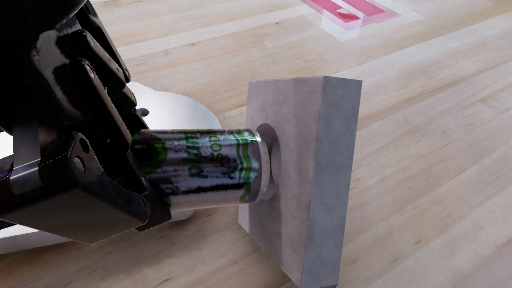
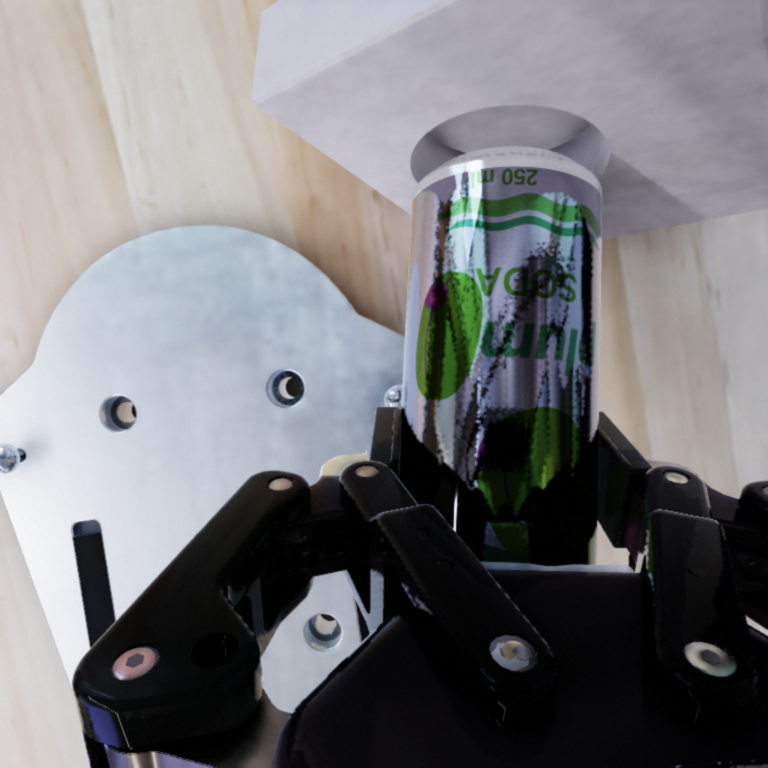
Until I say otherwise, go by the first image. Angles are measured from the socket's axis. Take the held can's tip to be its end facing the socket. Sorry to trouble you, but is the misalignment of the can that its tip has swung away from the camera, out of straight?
No

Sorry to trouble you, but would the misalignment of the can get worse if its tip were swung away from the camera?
No

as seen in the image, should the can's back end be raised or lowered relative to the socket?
it should be raised.

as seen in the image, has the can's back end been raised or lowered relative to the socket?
it's been lowered.

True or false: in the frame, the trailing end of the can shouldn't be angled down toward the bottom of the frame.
True

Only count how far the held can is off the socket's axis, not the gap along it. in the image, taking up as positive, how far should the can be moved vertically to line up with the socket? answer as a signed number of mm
+2.7 mm

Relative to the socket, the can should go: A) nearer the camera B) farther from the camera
A
